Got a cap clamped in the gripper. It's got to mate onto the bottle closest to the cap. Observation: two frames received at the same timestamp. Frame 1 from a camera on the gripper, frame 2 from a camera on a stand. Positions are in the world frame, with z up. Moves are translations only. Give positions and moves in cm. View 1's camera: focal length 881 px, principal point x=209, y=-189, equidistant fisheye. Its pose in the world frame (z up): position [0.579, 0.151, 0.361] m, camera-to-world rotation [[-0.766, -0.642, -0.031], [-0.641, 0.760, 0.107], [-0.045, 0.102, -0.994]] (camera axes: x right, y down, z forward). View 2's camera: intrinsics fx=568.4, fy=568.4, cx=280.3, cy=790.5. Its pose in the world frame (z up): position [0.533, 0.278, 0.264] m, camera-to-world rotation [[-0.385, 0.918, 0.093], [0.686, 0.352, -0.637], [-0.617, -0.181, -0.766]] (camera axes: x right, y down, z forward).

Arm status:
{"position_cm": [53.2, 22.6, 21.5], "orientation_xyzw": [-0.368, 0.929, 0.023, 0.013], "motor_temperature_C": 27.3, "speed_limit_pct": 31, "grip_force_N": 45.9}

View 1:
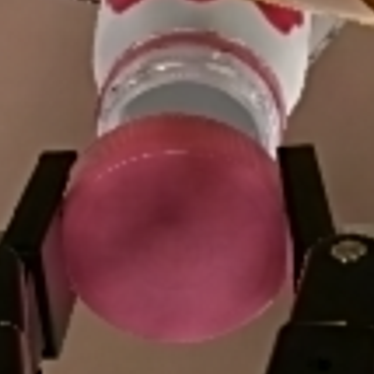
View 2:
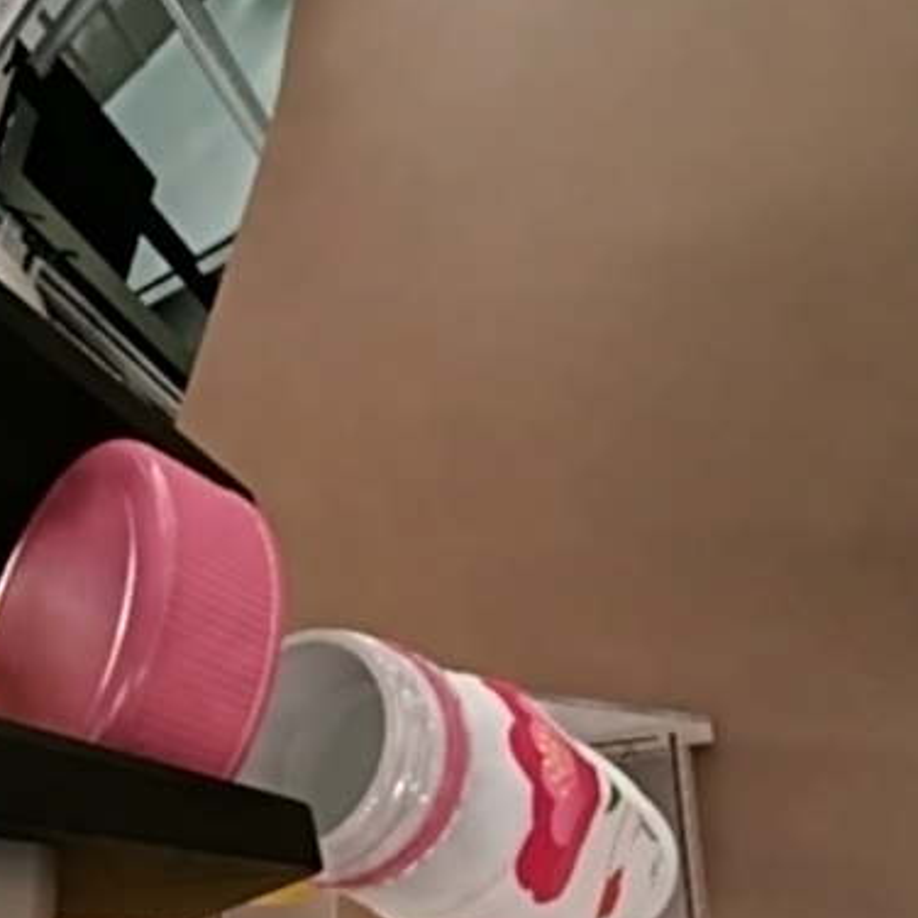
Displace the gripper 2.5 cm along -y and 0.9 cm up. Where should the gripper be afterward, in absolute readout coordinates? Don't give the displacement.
[53.2, 20.1, 22.4]

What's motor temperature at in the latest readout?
27.3 C

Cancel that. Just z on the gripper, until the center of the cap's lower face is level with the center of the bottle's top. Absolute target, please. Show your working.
Now at [53.2, 22.6, 21.5]
Move by [0.0, 0.0, -2.6]
x: 53.2 + 0.0 = 53.2
y: 22.6 + 0.0 = 22.6
z: 21.5 - 2.6 = 18.9
Answer: [53.2, 22.6, 18.9]
